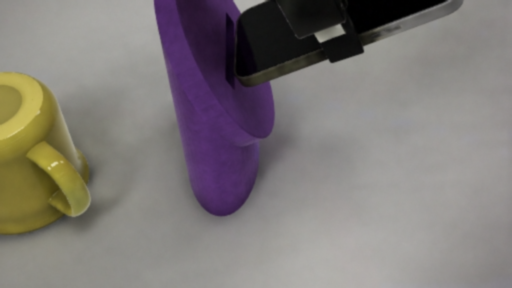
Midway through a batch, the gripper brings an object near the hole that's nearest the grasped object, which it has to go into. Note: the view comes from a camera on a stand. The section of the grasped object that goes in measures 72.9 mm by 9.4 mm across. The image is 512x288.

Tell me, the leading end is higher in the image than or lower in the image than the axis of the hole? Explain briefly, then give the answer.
Leading end at (237, 51), hole at (230, 49)
Gap along the axis ≈ 5.6 mm
Pushed straight in, it lands at (230, 54)
Its miss has a component of 4.7 px toward the bottom of the picture
Scale that way ≈ 1.47 px/mm
Offset = 4.7 / 1.47 = 3.2 mm
Final answer: lower
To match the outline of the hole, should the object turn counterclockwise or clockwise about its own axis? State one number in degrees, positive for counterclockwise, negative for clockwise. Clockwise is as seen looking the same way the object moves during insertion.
-1
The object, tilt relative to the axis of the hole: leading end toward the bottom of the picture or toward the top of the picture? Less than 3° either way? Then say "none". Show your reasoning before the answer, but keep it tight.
Leading end at (237, 51)
50 mm back along its center line: (304, 24)
If it were straight, that would be at (302, 20)
The difference has a component of 4.7 px toward the bottom of the picture
At about 1.54 px/mm, that's 4.7 / 1.54 = 3.1 mm
Its back end leans asin(3.1 / 50) = 4° that way, so its leading end points toward the top of the picture
Final answer: up
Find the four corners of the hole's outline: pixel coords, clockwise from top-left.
(226, 11), (234, 23), (234, 90), (225, 79)
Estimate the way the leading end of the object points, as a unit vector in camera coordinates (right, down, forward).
[-0.89, 0.29, 0.35]
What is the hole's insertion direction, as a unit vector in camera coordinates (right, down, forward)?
[-0.87, 0.35, 0.34]
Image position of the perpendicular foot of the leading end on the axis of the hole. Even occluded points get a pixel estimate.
(237, 45)
